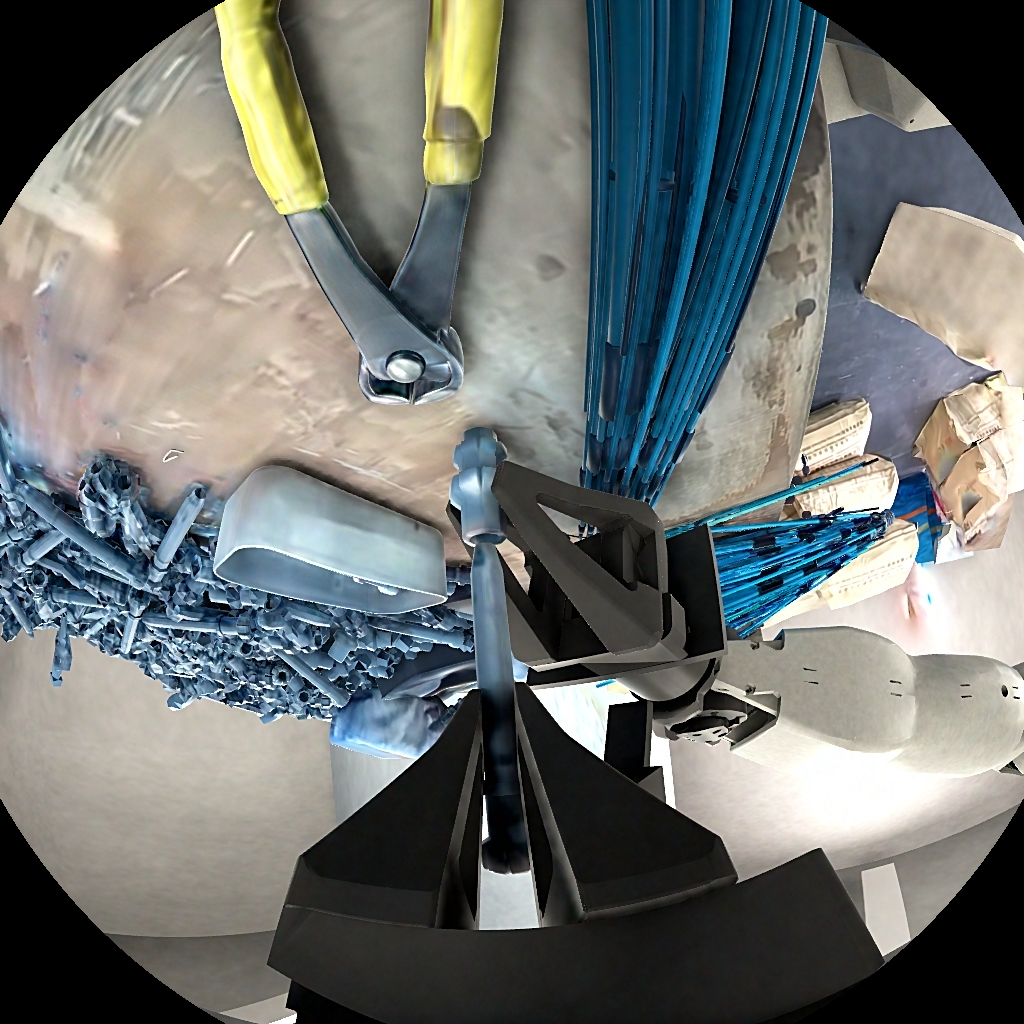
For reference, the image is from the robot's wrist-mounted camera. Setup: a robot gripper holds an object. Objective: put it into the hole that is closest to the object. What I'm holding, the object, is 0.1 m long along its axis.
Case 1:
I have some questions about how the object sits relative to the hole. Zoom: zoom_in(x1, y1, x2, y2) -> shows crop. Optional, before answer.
zoom_in(420, 490, 590, 660)
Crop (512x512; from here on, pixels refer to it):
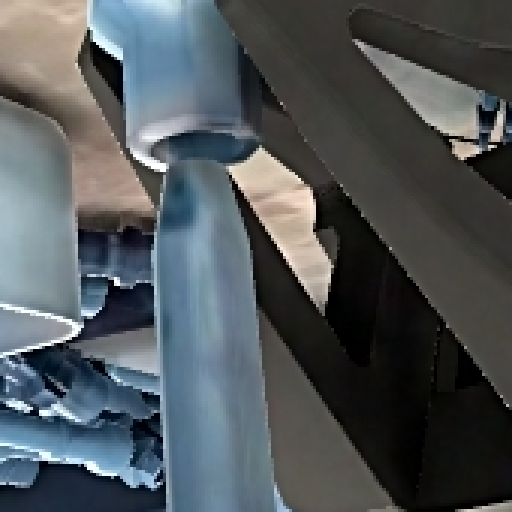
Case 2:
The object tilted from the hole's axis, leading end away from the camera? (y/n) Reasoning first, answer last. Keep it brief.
Leading end at (194, 171)
30 mm back along its center line: (216, 443)
If it were straight, that would be at (217, 447)
The difference has a component of 3.0 px toward the camera
At about 1.43 px/mm, that's 3.0 / 1.43 = 2.1 mm
Its tail end leans asin(2.1 / 30) = 4° that way, so its leading end points away from the camera
So: Yes
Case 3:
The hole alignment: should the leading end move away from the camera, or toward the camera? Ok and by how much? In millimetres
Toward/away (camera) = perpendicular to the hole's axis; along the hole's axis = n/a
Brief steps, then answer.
Leading end at (194, 171), hole at (196, 148)
Gap along the axis ≈ 3.5 mm
Pushed straight in, it lands at (192, 141)
Its miss has a component of 7.2 px toward the camera
Scale that way ≈ 3.47 px/mm
Offset = 7.2 / 3.47 = 2.1 mm
So: 2.1 mm away
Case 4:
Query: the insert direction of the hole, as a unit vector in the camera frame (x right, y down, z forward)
[-0.10, -0.89, 0.44]
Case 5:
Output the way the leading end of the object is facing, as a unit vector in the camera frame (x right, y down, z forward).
[-0.10, -0.86, 0.50]
